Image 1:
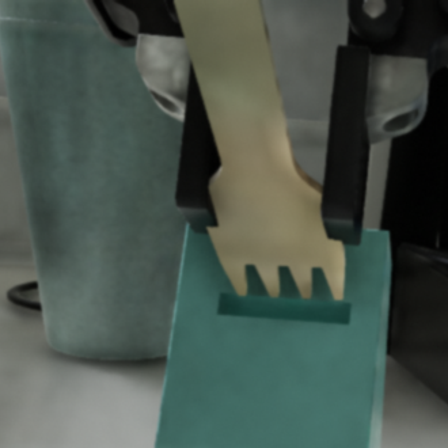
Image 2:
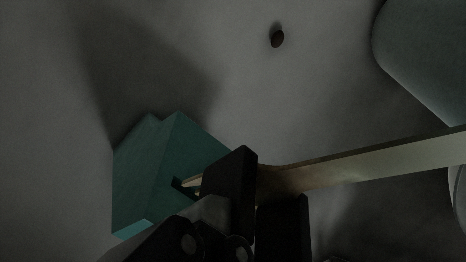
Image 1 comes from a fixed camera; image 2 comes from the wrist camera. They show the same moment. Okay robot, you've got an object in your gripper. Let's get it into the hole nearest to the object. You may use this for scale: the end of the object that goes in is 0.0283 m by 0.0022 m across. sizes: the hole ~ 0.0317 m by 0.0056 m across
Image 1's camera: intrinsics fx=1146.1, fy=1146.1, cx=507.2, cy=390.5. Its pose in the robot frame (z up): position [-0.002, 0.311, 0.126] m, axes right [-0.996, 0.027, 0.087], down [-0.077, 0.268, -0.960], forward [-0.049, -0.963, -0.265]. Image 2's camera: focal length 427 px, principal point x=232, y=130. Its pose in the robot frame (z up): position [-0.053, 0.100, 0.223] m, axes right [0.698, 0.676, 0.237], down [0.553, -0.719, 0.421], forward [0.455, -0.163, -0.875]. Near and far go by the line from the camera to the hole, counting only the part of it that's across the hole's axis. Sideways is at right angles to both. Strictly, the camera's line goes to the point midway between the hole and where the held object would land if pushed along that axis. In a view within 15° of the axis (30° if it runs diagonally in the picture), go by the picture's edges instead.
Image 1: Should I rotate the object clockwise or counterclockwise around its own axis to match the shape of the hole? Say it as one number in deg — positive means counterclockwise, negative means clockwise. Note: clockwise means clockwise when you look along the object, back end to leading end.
-1
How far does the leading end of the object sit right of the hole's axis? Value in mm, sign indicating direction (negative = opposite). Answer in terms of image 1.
3
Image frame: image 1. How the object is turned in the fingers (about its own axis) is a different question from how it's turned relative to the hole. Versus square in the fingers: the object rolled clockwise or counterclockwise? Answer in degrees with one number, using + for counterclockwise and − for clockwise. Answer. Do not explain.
1
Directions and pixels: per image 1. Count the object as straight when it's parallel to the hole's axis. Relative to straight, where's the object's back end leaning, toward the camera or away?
It's leaning away from the camera.
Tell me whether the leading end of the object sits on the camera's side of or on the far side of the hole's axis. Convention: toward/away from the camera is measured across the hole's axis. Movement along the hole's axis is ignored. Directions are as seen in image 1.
Far side
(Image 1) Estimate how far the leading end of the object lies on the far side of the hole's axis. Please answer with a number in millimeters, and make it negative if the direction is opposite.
1
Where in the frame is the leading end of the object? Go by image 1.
x=291, y=294
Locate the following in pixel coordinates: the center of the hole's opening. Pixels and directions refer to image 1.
x=284, y=308
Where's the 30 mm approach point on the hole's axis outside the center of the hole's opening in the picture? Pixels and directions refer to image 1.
x=268, y=262
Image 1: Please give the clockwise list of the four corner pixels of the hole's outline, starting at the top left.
x=219, y=292, x=351, y=303, x=349, y=324, x=216, y=314
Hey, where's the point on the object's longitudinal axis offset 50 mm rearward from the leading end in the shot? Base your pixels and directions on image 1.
x=259, y=163
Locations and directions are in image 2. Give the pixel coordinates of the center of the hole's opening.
x=199, y=198
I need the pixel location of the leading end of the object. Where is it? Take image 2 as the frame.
x=202, y=196
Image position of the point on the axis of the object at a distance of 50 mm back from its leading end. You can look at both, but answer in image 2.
x=294, y=178
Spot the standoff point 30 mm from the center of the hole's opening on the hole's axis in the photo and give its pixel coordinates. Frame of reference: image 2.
x=248, y=175
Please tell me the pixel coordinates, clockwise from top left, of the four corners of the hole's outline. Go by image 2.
x=173, y=175, x=225, y=209, x=223, y=220, x=170, y=185
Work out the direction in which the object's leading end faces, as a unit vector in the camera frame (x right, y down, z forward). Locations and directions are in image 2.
[-0.69, 0.23, 0.69]
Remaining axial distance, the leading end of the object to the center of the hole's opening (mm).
5 mm
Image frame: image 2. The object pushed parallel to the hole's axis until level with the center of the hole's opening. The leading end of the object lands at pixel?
x=195, y=200
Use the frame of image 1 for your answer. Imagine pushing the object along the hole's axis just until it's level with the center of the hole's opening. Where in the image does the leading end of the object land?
x=293, y=301
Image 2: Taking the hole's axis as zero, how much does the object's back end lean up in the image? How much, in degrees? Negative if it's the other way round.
-9
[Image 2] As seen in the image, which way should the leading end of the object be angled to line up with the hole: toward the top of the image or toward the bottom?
bottom
